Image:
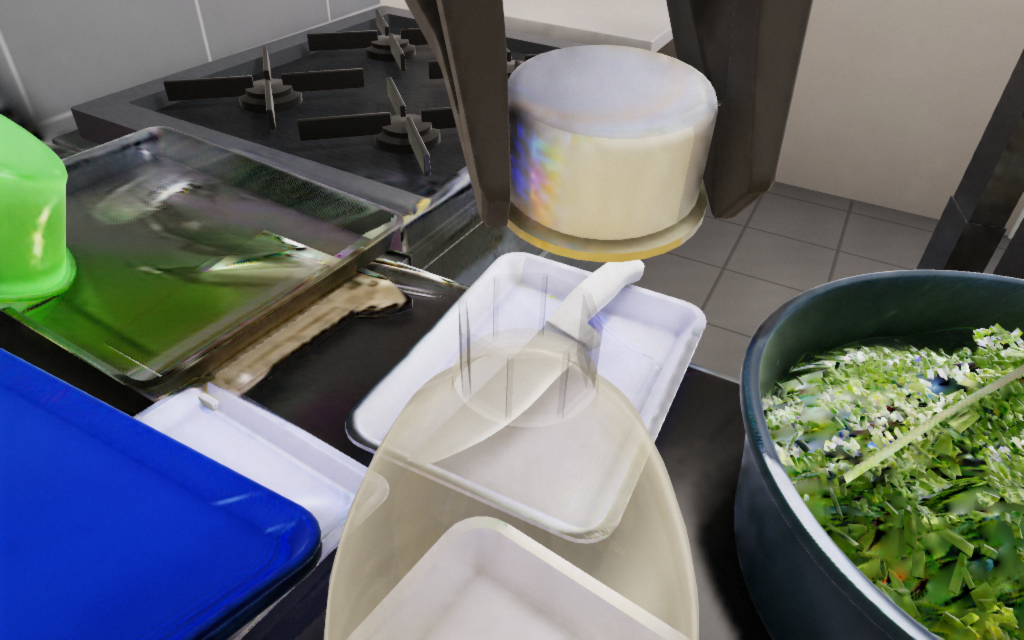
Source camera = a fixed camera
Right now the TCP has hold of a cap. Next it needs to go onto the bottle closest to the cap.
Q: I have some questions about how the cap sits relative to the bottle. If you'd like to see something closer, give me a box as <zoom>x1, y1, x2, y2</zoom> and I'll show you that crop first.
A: <zoom>380, 40, 770, 430</zoom>
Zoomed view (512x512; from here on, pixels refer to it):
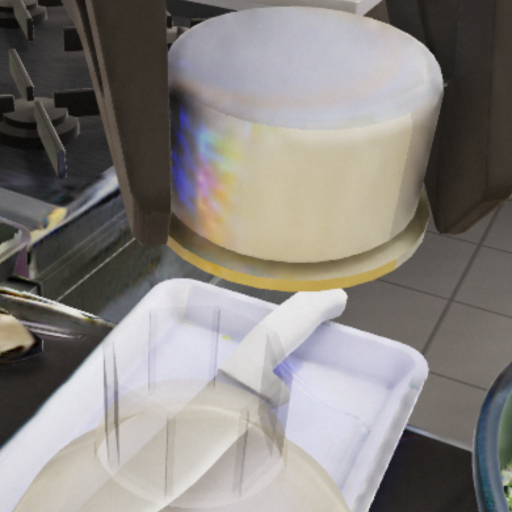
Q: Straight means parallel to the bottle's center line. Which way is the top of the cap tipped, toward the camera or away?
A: toward
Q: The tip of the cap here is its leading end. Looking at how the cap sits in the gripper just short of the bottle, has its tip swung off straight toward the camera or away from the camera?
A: Its tip has swung 6° away from the camera.
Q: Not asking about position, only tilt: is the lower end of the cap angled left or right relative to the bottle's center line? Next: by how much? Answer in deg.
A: 1° right
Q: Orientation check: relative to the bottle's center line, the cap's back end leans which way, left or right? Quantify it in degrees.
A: 1° left
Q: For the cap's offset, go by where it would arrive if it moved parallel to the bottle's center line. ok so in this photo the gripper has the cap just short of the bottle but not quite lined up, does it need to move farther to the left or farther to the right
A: farther to the left
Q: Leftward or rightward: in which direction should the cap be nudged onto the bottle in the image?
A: Leftward
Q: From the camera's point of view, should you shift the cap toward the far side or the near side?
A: The near side
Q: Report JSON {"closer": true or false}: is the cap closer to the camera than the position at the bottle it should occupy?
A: {"closer": false}
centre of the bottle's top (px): (196, 357)
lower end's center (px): (286, 204)
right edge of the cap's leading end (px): (426, 213)
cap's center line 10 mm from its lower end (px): (295, 128)
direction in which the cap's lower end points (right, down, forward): [-0.01, 0.72, 0.70]
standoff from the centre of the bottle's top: 21 mm
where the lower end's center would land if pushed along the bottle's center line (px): (269, 348)
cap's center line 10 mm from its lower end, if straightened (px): (296, 124)
